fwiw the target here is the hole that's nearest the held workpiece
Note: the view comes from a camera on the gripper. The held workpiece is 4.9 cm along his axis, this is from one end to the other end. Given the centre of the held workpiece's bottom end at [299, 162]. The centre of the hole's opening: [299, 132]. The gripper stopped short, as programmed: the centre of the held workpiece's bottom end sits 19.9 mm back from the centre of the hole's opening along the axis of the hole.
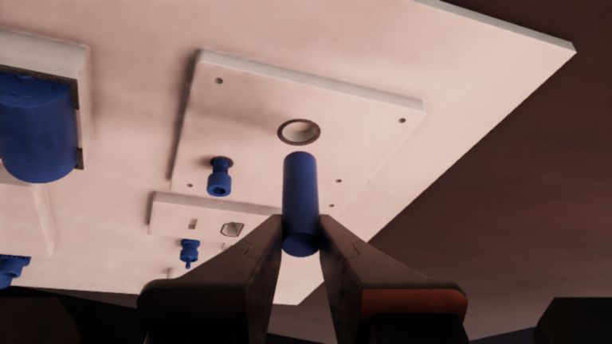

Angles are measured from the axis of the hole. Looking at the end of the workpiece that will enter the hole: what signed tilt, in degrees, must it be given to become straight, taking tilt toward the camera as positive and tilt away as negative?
13°
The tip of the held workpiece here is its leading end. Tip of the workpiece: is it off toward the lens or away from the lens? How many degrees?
Away from the lens, 13°
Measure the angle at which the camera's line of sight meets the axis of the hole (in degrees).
52
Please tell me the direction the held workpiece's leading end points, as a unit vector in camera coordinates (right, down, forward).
[-0.01, -0.69, 0.72]
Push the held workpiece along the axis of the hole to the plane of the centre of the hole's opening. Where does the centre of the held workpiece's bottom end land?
[298, 130]
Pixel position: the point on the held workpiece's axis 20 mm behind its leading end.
[300, 193]
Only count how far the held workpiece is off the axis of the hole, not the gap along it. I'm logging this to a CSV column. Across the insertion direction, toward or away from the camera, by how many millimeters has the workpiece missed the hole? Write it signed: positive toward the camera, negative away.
2
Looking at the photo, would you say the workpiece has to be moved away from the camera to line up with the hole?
Yes
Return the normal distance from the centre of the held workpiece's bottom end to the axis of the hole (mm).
2
